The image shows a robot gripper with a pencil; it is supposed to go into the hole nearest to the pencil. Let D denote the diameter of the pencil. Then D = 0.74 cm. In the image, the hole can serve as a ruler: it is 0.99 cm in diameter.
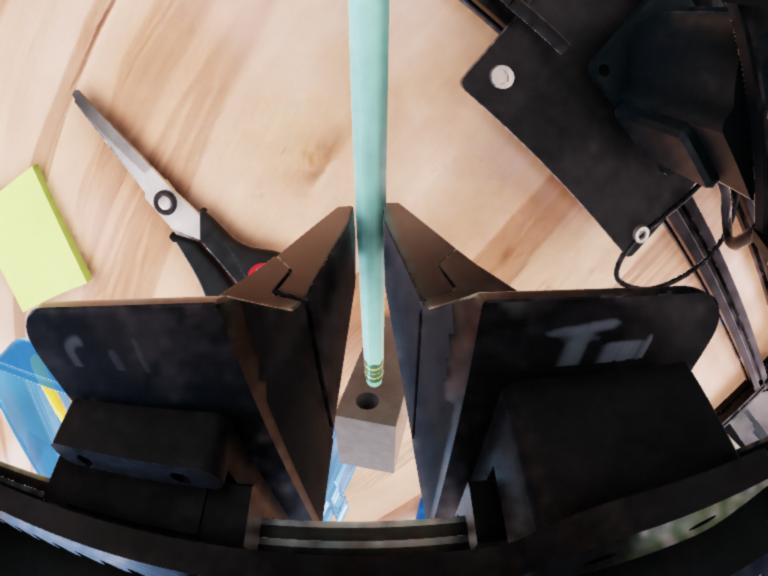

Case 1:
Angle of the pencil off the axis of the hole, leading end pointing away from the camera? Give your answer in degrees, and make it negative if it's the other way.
17.0
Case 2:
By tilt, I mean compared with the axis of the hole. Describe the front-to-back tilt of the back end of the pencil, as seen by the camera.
Leaning toward the camera
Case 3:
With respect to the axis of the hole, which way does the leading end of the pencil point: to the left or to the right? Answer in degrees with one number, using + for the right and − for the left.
0.5
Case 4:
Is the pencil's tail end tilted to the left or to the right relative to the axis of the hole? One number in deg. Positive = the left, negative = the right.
0.5
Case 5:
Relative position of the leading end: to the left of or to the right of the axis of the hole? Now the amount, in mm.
3.1 mm right
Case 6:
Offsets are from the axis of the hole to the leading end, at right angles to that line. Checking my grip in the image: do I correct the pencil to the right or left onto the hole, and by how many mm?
Left, 3.1 mm
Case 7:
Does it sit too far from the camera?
Yes.
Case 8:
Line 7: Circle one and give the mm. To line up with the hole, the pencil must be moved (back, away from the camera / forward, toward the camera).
Forward, toward the camera, 2.2 mm
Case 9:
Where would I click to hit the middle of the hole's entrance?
[367, 400]
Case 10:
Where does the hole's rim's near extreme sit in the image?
[367, 409]
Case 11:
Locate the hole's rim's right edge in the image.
[379, 400]
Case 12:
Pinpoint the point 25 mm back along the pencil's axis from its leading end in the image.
[373, 349]
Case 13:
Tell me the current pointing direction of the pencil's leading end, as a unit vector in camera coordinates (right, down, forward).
[-0.01, 0.66, 0.75]
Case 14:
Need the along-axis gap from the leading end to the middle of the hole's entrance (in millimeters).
9.5
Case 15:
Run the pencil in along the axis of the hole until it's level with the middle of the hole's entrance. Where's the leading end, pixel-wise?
[374, 396]
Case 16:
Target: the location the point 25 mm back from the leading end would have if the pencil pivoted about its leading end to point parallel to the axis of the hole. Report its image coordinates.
[373, 334]
